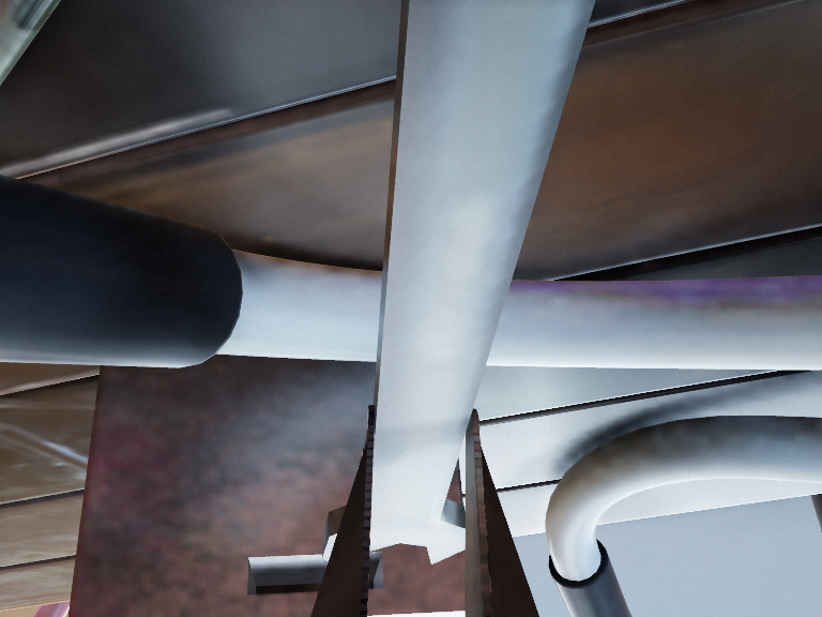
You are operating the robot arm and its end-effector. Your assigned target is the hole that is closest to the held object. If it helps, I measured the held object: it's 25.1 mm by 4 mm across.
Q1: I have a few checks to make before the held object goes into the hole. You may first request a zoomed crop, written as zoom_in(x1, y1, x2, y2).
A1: zoom_in(170, 107, 680, 617)
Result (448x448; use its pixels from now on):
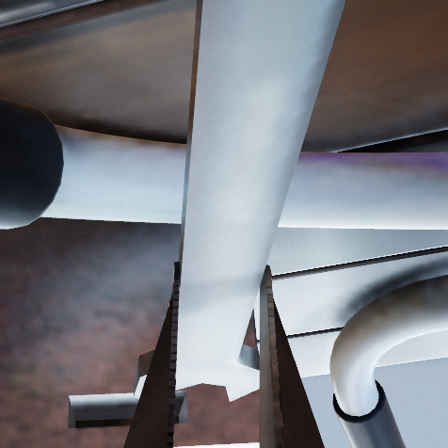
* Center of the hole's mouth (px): [128, 409]
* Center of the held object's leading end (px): [196, 394]
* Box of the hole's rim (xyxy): [67, 390, 188, 428]
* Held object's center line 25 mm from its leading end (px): [205, 352]
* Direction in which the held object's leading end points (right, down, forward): [-0.08, 0.54, 0.83]
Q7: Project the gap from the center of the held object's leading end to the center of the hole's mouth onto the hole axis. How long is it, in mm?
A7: Hard to tell from nearly end-on: about 28 to 47 mm. A side view would help.
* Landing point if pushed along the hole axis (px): [184, 427]
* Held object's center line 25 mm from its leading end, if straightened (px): [208, 360]
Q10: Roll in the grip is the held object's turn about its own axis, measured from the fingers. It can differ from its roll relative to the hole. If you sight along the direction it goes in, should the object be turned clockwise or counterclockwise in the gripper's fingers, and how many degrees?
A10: Clockwise, 5 degrees
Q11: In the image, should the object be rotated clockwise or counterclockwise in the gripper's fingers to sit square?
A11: clockwise
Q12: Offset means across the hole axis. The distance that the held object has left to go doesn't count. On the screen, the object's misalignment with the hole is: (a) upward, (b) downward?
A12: (b) downward
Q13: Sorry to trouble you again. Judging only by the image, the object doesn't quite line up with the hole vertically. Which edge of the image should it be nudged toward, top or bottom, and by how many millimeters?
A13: Top, 3.9 mm
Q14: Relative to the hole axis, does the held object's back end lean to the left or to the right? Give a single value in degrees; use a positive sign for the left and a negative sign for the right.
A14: 1
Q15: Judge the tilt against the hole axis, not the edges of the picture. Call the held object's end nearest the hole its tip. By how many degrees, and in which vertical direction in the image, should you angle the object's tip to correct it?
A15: 3° up
